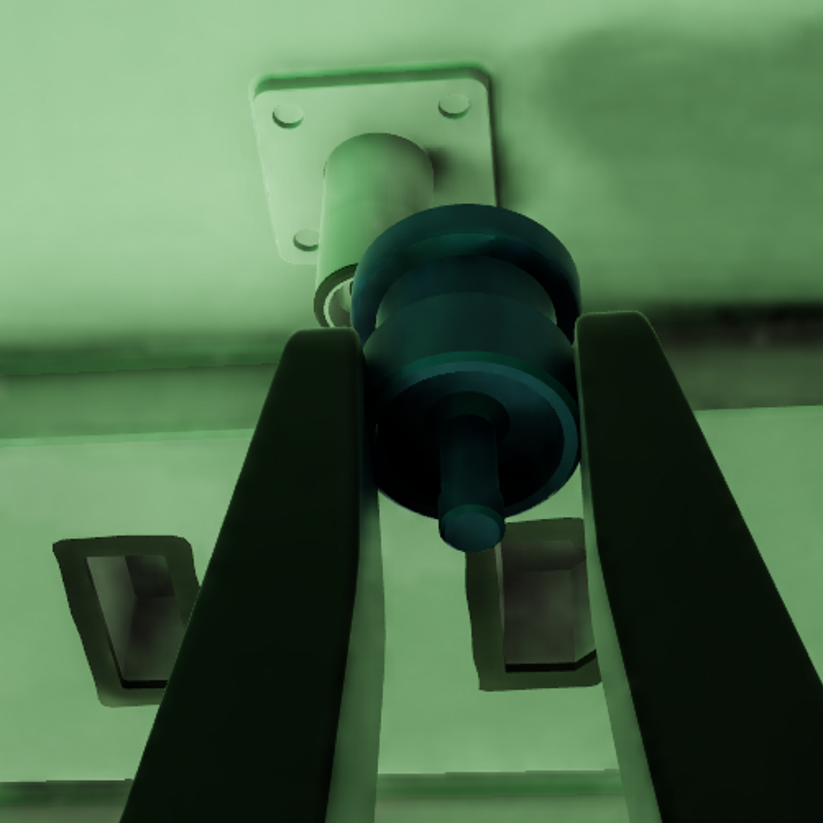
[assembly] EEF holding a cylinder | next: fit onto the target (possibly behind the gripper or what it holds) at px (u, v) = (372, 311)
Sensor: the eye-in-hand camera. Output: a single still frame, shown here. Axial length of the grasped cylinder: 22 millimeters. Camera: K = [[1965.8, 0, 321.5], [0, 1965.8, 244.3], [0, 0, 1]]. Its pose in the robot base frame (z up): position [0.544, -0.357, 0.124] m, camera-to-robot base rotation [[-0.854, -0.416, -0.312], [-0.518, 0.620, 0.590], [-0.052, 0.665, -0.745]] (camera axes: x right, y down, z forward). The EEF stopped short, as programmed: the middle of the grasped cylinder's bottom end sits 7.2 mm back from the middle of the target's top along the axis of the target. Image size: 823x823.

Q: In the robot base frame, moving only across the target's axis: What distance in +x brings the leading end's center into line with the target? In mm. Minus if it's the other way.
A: 1
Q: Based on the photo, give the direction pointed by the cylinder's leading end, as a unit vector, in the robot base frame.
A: [-0.05, 0.09, -0.99]
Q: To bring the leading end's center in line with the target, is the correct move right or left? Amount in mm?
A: left, 6 mm
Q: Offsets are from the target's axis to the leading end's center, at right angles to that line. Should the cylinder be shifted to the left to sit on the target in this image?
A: Yes
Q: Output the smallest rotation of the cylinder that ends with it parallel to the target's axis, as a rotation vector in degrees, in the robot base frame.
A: [-5, -3, 0]
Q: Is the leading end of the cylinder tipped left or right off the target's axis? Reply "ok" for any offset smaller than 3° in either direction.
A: ok
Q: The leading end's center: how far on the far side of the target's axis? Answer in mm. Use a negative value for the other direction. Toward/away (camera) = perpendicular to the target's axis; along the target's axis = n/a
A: -9
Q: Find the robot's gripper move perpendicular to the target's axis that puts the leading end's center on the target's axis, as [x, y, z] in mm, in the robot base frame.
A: [0.6, 10.9, 0.0]
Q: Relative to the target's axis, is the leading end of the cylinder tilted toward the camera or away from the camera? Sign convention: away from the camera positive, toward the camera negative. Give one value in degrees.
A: 6
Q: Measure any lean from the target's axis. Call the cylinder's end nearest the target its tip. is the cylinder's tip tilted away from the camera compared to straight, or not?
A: yes
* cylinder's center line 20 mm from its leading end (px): (470, 504)
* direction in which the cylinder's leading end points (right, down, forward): [0.05, -0.59, 0.81]
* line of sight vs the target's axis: 44°
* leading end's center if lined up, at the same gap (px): (368, 384)
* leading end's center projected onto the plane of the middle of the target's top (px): (465, 217)
